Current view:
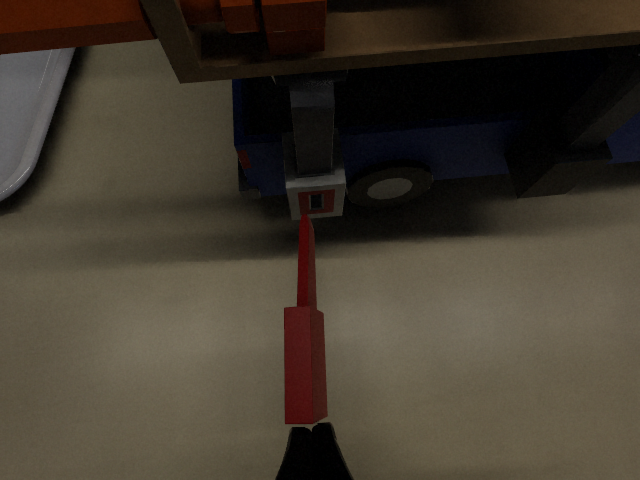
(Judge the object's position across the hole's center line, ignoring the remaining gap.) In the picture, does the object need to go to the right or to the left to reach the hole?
It needs to go to the right.
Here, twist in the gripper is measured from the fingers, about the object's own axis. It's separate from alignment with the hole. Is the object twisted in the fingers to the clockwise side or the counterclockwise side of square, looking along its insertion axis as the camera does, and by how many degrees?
the counterclockwise side, 15.4 degrees
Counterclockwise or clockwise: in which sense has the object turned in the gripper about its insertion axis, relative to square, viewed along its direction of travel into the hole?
Counterclockwise
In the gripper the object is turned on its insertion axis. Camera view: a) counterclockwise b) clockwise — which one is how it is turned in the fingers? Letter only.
a
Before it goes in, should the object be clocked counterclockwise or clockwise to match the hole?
clockwise
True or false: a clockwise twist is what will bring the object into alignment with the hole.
True
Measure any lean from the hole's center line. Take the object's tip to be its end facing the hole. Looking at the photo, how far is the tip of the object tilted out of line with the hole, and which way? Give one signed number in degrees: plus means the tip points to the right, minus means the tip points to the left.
3.4°
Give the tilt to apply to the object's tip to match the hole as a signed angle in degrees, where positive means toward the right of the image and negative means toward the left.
-3.4°
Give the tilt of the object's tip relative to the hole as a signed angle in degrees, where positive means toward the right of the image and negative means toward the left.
+3.4°
